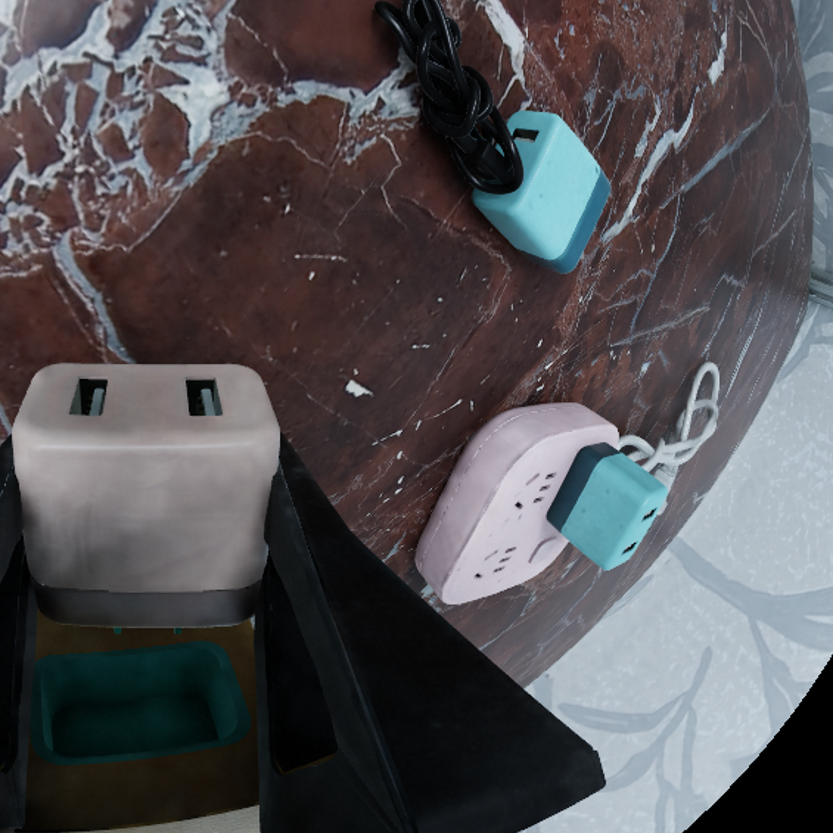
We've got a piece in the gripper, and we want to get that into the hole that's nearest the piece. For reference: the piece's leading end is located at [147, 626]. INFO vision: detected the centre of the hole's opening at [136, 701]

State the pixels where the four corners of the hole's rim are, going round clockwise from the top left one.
[39, 660], [212, 643], [244, 734], [45, 759]
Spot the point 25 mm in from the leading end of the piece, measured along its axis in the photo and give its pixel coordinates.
[147, 553]
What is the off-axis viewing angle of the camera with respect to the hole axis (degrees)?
28
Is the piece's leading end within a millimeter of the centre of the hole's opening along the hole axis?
No
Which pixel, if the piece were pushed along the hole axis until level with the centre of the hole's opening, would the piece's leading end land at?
[146, 667]
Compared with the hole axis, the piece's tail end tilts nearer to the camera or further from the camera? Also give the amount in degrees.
0°
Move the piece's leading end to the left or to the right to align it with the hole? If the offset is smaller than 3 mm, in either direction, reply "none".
none
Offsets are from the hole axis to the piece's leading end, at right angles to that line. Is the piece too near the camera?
No
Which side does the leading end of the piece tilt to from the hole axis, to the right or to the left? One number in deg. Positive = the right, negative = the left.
1
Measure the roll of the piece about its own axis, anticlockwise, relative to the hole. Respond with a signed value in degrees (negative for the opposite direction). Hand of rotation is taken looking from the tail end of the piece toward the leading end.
-10
